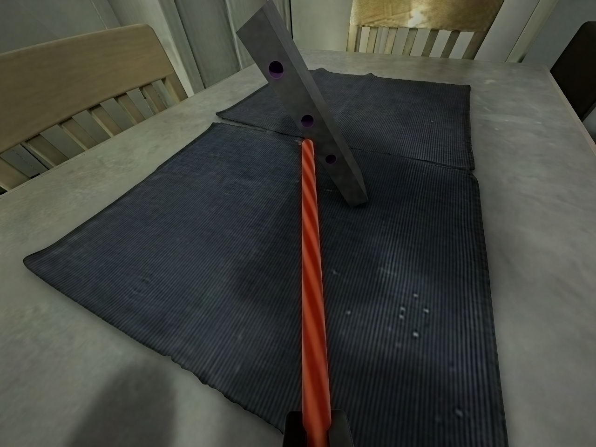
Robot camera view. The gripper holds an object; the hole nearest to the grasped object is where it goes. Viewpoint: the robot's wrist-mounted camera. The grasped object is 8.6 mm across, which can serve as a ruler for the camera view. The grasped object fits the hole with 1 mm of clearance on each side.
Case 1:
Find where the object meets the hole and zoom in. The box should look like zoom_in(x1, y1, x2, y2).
zoom_in(270, 80, 370, 180)
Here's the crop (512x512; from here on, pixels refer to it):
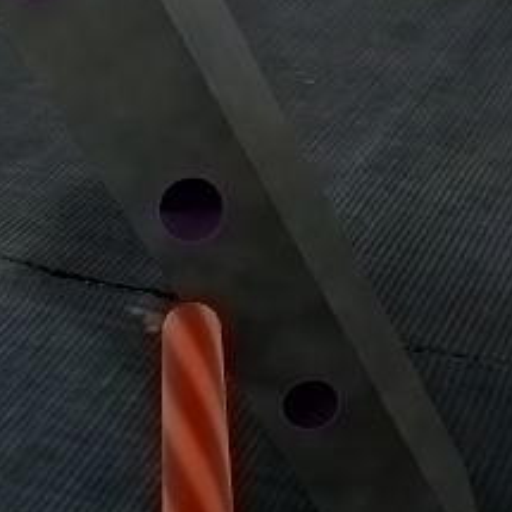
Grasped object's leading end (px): [191, 328]
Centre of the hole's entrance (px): [191, 210]
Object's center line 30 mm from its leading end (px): [195, 450]
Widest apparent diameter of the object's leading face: 58 px
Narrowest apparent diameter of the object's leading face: 53 px
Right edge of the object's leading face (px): [220, 327]
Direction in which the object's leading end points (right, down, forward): [0.01, -0.76, 0.64]
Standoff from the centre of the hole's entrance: 33 mm
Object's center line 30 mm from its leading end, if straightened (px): [190, 450]
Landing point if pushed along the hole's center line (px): [192, 223]
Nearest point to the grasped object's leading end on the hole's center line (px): [190, 314]
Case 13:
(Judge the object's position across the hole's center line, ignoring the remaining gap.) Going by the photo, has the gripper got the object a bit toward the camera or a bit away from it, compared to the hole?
A bit away from the camera, 2 mm.
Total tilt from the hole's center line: 1.2°
